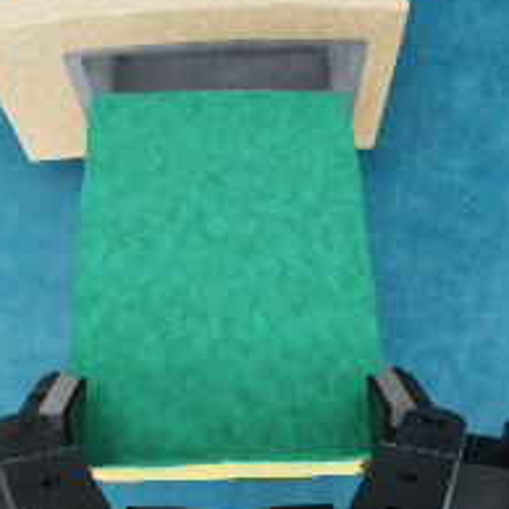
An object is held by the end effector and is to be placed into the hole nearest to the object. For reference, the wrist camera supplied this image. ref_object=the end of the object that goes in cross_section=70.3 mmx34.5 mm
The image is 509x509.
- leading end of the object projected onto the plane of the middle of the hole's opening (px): (218, 106)
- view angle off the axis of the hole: 49°
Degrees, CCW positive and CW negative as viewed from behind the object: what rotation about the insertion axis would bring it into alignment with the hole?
3°
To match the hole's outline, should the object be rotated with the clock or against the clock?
against
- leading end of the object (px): (218, 123)
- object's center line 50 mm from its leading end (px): (221, 278)
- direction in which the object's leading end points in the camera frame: [-0.02, -0.95, 0.31]
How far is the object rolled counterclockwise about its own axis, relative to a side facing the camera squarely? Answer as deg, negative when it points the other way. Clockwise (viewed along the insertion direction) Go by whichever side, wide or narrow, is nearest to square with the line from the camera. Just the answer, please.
-1
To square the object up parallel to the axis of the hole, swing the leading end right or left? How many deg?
right, 1°
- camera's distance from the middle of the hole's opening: 19.0 cm
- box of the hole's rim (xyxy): [78, 45, 351, 135]
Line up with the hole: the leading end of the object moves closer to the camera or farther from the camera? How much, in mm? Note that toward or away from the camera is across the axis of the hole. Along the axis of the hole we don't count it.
closer, 7.4 mm
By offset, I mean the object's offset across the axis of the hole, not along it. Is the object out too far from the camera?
Yes
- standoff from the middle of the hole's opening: 6.5 mm
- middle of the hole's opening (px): (217, 90)
